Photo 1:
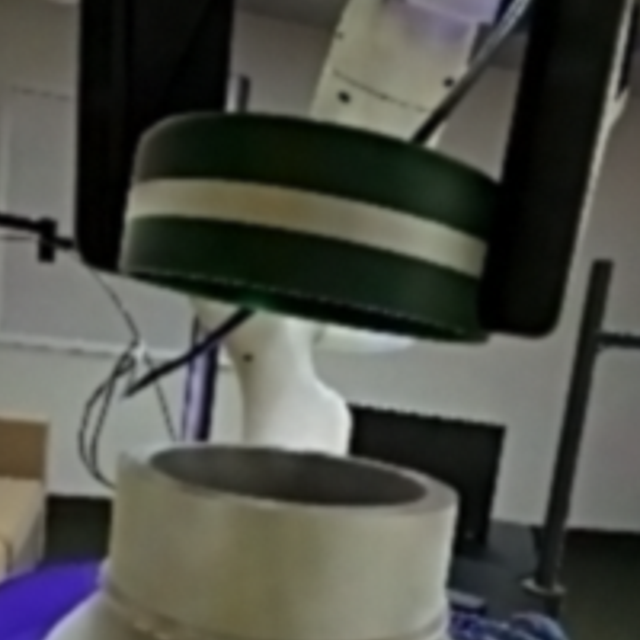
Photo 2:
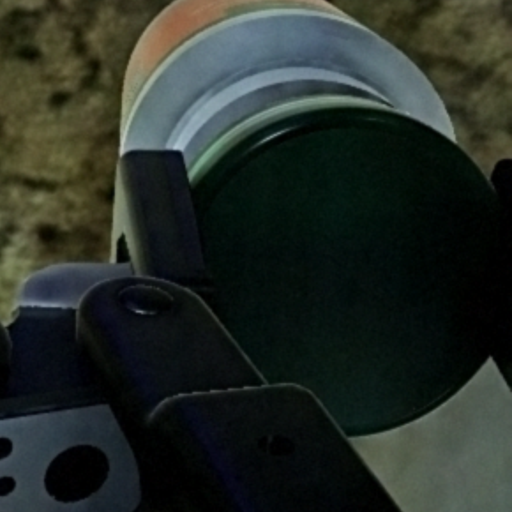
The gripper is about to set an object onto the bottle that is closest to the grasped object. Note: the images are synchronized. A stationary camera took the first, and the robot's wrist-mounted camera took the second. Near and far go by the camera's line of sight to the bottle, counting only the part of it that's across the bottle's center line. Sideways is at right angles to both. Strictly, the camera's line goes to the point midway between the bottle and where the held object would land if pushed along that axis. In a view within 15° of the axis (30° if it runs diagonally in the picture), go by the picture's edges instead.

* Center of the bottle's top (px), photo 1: (288, 471)
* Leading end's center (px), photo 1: (304, 310)
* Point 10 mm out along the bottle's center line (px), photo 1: (299, 382)
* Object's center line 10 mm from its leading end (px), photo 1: (321, 216)
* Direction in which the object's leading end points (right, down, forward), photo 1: [-0.19, 0.97, 0.13]
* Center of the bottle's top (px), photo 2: (304, 215)
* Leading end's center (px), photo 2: (318, 252)
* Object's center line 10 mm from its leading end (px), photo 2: (335, 272)
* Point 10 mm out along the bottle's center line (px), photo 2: (313, 234)
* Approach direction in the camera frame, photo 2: [0.13, -0.23, 0.97]
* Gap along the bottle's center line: 17.8 mm
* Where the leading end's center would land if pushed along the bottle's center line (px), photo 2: (301, 217)
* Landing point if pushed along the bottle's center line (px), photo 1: (285, 471)
